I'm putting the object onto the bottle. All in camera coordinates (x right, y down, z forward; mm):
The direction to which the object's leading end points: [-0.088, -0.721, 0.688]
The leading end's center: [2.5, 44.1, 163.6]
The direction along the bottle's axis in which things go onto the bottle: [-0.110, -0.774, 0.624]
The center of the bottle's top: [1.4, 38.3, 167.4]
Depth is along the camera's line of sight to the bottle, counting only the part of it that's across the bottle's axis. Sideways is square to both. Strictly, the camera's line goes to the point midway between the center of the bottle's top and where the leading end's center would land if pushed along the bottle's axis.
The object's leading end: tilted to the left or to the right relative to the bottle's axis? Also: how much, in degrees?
right, 1 degree
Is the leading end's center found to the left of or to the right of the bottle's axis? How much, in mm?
right, 0.3 mm
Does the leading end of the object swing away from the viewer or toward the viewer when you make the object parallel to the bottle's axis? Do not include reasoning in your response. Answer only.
toward
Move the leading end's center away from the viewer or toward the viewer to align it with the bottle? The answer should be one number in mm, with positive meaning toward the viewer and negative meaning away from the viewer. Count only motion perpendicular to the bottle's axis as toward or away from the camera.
0.7
